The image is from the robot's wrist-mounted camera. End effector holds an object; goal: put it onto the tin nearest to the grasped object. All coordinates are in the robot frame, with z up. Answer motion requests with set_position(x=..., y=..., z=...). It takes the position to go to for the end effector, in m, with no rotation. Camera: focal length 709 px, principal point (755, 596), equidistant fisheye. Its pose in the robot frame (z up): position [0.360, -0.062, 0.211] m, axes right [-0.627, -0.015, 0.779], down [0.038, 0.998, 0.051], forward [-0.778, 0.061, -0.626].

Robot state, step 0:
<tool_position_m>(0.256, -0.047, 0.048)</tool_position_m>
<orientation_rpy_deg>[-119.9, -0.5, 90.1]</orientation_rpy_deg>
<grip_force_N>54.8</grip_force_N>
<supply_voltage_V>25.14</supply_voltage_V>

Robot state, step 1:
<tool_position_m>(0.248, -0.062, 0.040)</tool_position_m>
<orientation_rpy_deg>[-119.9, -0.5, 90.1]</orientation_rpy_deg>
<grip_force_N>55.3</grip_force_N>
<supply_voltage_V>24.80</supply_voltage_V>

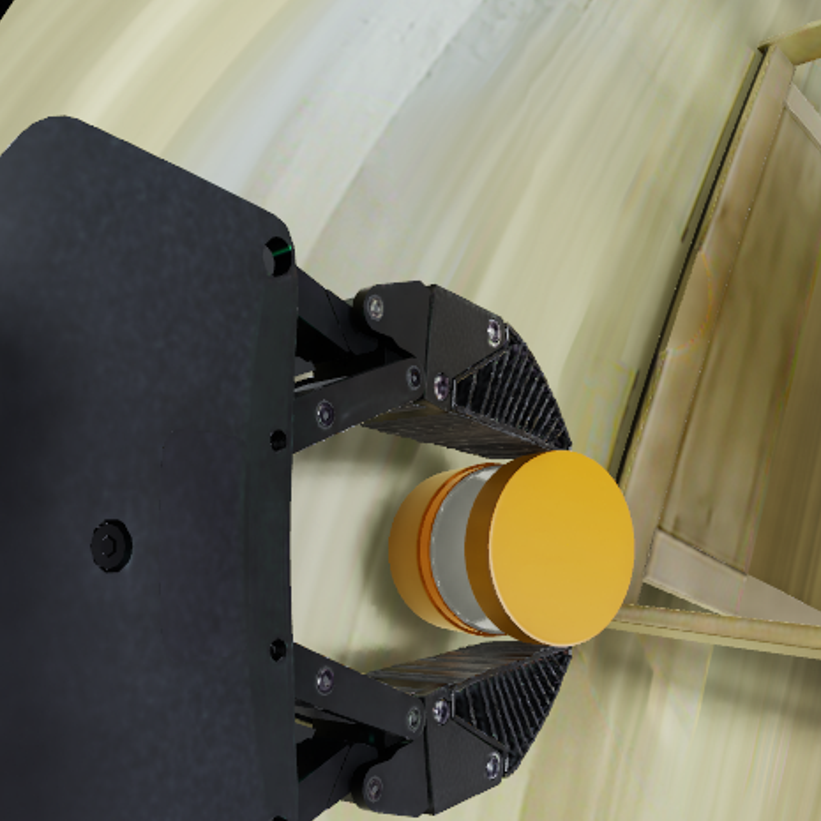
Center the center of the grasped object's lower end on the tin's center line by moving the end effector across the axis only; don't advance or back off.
set_position(x=0.250, y=-0.062, z=0.040)
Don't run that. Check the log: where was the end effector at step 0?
(0.256, -0.047, 0.048)
